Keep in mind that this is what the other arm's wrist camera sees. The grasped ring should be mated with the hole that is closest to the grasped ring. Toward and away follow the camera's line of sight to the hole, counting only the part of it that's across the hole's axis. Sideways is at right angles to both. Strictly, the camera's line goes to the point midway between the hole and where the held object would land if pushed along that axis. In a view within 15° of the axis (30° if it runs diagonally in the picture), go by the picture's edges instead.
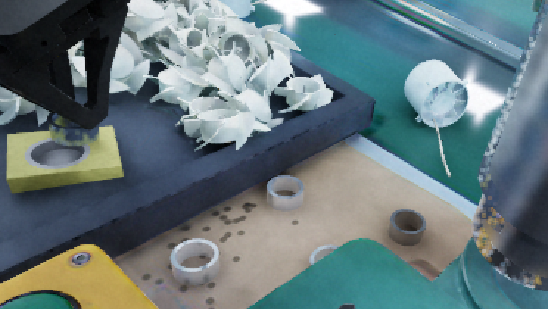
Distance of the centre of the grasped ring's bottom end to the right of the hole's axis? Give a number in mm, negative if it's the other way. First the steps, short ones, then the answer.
Leading end at [75, 134], hole at [58, 152]
Gap along the axis ≈ 6.1 mm
Pushed straight in, it lands at [77, 143]
Its miss has a component of 21.3 px to the right
Scale that way ≈ 2.1 px/mm
Offset = 21.3 / 2.1 = 10.1 mm
Answer: 10.1

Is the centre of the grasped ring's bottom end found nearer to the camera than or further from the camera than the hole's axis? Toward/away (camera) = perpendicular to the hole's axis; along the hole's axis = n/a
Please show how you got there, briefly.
Leading end at [75, 134], hole at [58, 152]
Gap along the axis ≈ 6.1 mm
Pushed straight in, it lands at [77, 143]
Its miss has a component of 6.3 px further from the camera
Scale that way ≈ 1.01 px/mm
Offset = 6.3 / 1.01 = 6.2 mm
Answer: further

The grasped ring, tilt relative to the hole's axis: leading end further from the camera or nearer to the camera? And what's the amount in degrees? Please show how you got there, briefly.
Leading end at [75, 134]
10 mm back along its center line: [73, 119]
If it were straight, that would be at [71, 120]
The difference has a component of 0.1 px further from the camera
At about 0.98 px/mm, that's 0.1 / 0.98 = 0.1 mm
Its rear end leans asin(0.1 / 10) = 1° that way, so its leading end points nearer to the camera
Answer: 1° nearer
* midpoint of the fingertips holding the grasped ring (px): [80, 114]
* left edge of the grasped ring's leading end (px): [50, 136]
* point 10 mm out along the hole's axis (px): [54, 137]
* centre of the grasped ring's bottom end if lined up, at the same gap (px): [55, 143]
